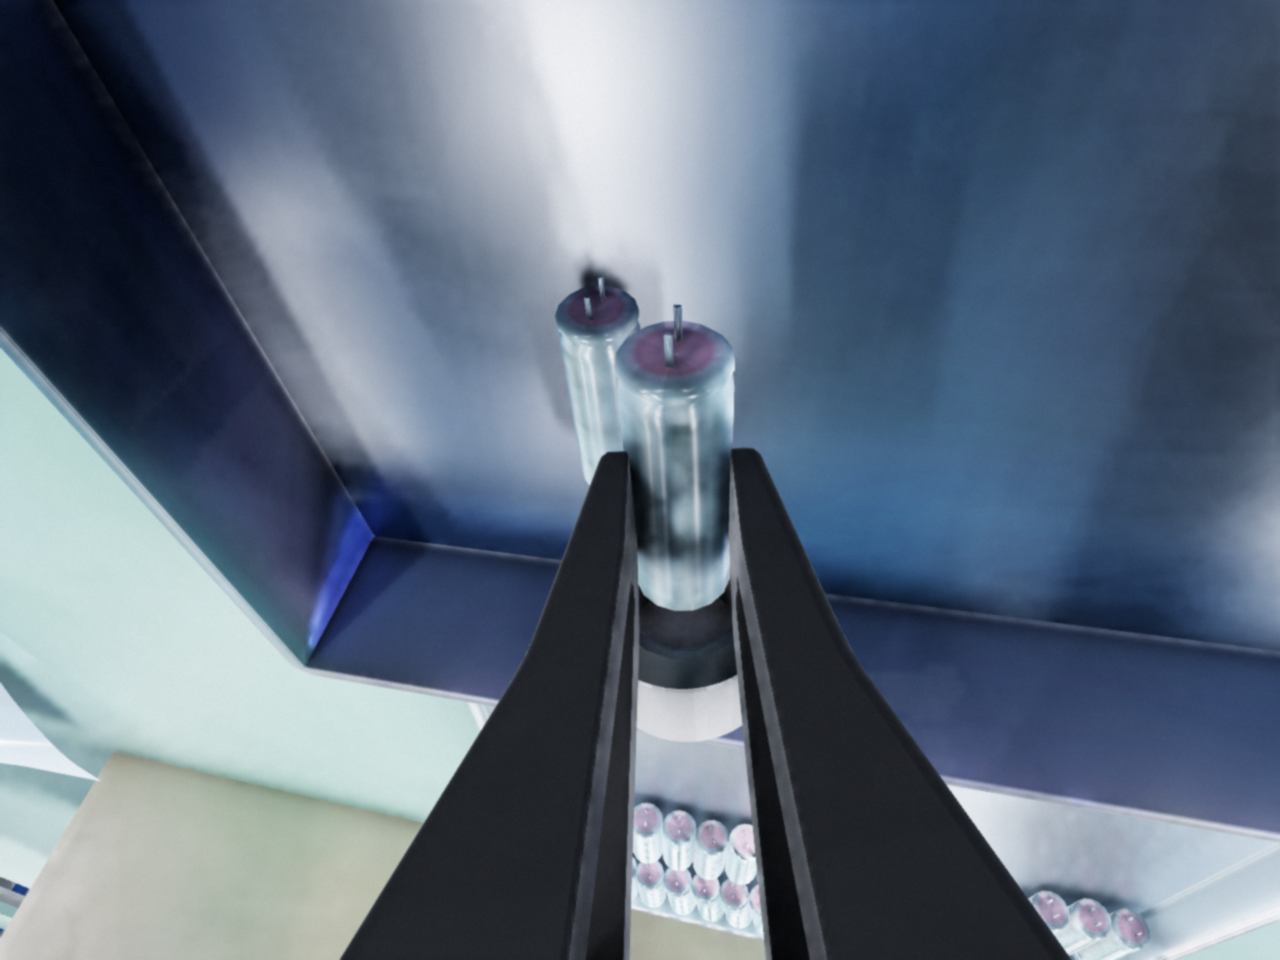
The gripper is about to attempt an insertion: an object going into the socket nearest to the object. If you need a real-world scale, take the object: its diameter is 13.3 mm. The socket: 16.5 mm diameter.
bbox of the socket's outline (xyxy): [627, 552, 740, 649]
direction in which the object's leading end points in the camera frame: [0.06, 0.70, 0.71]
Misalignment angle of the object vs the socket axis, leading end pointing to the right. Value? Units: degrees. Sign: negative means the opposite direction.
-1
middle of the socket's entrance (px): (682, 598)
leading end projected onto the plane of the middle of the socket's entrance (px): (683, 586)
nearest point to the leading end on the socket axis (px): (682, 589)
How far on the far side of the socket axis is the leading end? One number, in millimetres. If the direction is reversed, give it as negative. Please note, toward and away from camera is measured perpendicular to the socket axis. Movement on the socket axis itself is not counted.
+2.1
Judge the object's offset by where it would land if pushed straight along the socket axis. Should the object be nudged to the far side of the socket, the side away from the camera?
No
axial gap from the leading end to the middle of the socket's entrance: 2.6 mm
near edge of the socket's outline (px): (686, 650)
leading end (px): (683, 576)
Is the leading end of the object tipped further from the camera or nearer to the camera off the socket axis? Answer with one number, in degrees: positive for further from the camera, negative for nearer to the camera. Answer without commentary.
-5
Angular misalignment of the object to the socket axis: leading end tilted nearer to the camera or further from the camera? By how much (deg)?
nearer, 5°
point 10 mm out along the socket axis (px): (680, 560)
